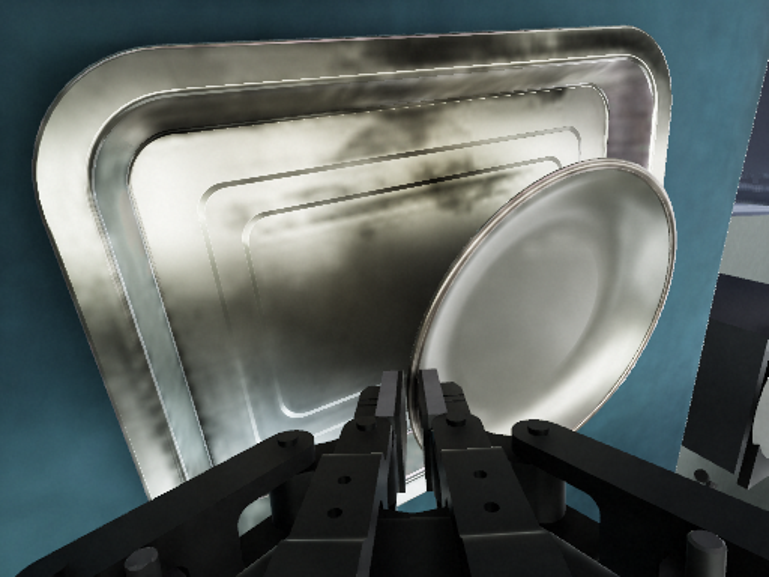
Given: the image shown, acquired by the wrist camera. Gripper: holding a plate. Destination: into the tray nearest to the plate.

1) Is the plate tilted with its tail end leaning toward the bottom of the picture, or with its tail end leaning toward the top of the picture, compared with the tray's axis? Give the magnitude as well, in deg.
down, 7 deg

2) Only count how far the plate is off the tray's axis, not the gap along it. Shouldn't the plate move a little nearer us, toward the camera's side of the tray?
Yes

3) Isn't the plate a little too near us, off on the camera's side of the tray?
No

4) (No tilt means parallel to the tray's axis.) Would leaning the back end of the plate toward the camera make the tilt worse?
No

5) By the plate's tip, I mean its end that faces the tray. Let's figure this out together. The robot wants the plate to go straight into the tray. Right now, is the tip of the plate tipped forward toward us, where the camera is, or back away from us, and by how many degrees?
Forward toward us, 5 degrees.

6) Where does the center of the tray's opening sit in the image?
(460, 290)

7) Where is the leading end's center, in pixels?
(531, 320)

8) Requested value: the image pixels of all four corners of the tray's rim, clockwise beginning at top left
(59, 104), (661, 53), (630, 370), (217, 575)

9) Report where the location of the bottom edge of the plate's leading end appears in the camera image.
(473, 414)

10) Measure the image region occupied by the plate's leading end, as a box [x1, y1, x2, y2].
[436, 208, 613, 415]

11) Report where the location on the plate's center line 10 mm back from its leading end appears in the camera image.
(550, 332)

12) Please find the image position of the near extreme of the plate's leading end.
(457, 287)

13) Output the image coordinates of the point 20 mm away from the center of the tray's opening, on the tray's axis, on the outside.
(493, 306)

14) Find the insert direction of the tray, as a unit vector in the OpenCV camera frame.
[-0.47, -0.27, 0.84]

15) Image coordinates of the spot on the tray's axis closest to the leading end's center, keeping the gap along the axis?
(478, 299)

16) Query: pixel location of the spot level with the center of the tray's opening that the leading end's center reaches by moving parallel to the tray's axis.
(512, 311)
